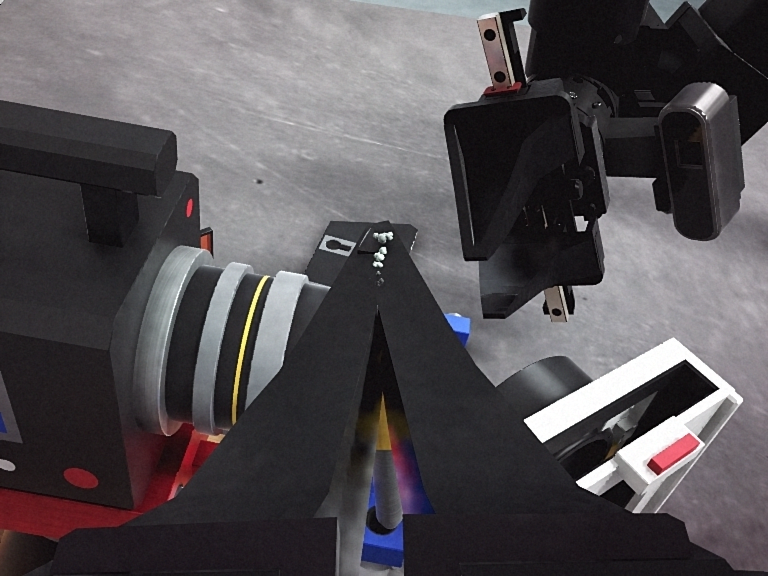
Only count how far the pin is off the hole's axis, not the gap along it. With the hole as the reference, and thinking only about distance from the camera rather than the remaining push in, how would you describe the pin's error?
Closer to the camera than the target
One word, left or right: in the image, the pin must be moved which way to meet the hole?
left
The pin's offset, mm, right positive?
2.4 mm
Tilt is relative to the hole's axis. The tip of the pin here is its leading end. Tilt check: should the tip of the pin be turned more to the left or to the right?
left
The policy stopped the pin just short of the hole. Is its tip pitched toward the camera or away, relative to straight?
Its tip is pitched away from the camera.
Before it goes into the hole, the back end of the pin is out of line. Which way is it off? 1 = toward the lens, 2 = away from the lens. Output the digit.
1
